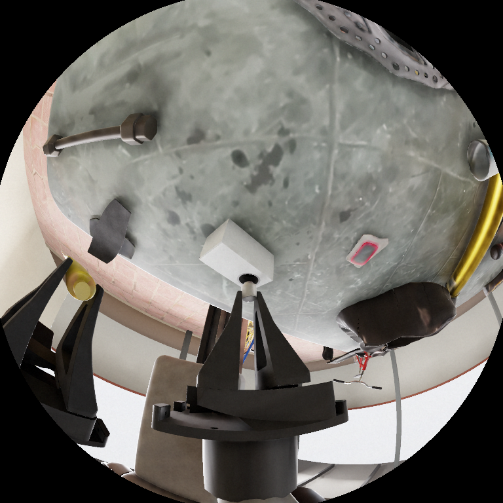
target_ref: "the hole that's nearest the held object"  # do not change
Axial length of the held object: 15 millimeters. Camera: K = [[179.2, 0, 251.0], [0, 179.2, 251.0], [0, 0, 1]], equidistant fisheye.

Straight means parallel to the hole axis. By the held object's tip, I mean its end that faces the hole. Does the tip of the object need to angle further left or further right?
Further right
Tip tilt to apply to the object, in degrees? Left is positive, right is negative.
-11°
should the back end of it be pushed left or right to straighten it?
left
